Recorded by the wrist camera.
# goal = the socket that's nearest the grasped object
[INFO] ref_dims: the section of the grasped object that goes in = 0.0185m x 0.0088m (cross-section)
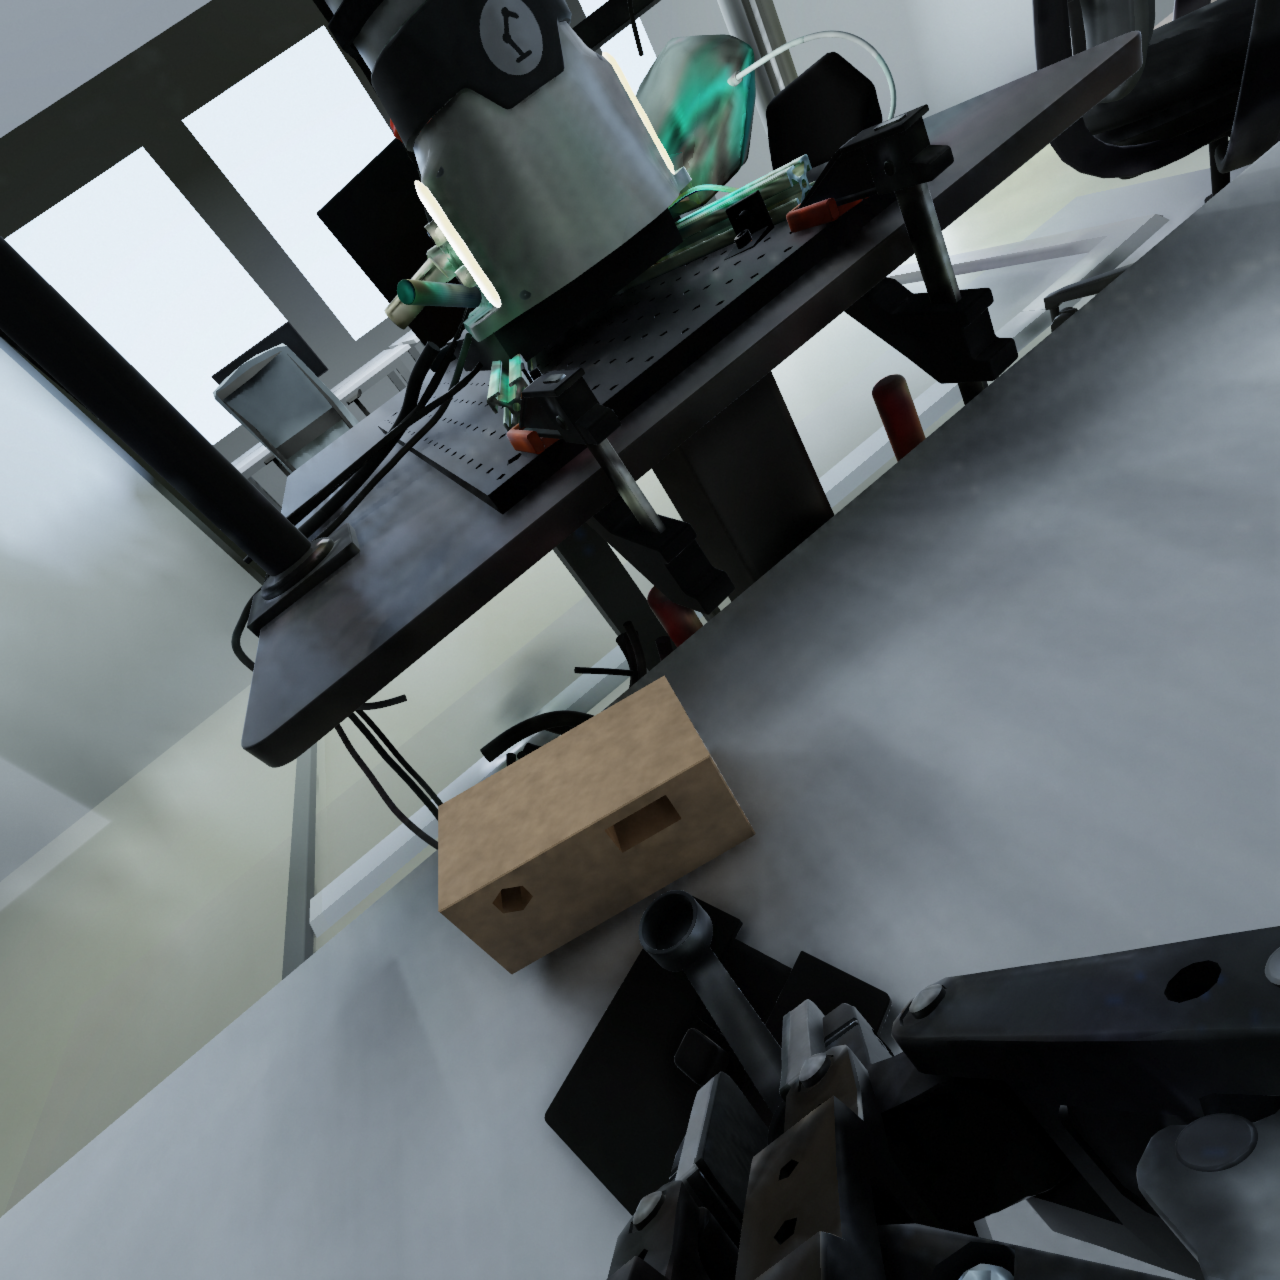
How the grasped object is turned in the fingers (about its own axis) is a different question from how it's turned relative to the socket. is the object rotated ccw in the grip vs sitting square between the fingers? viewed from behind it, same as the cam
no
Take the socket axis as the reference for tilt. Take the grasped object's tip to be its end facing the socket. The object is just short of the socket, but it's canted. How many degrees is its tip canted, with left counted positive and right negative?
+11°
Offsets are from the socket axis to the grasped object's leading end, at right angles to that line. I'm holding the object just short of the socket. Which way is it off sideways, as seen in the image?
Left.
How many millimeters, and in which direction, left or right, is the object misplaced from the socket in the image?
4 mm, left
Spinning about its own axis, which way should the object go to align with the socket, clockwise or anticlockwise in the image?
It should go clockwise.
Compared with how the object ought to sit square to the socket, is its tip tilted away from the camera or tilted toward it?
Away from the camera
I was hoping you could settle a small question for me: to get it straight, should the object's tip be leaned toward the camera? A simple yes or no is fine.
Yes
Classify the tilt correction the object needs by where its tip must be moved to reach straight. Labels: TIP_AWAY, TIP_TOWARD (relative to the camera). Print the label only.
TIP_TOWARD
